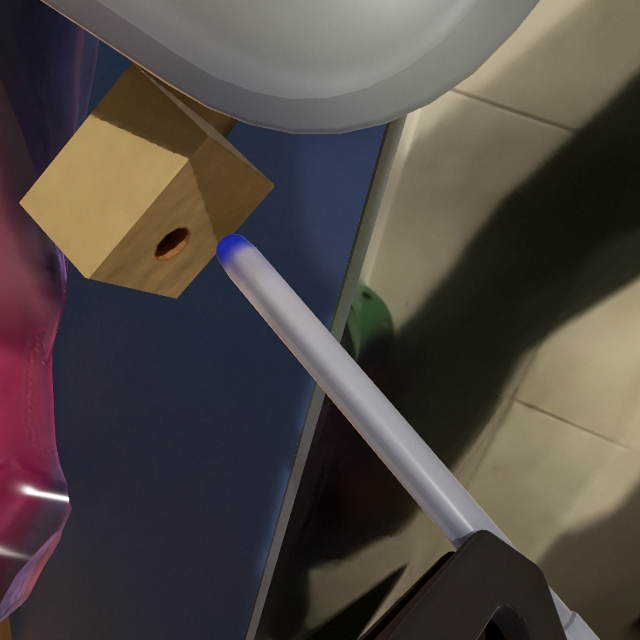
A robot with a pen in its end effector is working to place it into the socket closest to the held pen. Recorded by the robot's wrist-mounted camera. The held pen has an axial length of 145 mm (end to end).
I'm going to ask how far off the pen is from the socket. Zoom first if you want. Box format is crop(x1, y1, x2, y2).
crop(110, 100, 350, 340)
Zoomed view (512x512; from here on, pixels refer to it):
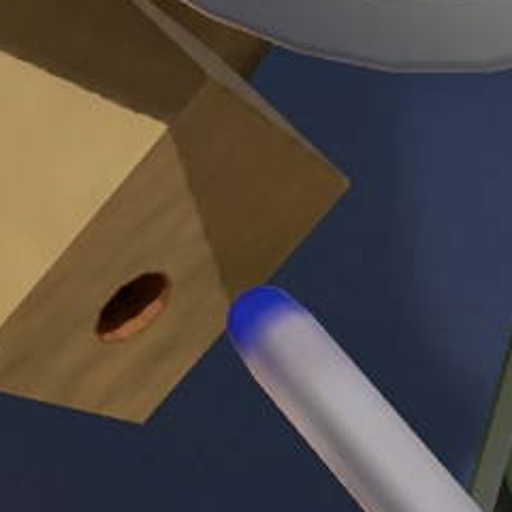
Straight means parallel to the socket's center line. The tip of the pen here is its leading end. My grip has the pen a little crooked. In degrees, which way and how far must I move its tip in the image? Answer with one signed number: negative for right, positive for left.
4°
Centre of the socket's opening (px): [133, 307]
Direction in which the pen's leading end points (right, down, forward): [-0.63, -0.73, 0.27]
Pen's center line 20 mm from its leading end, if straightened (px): [373, 431]
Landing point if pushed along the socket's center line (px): [194, 250]
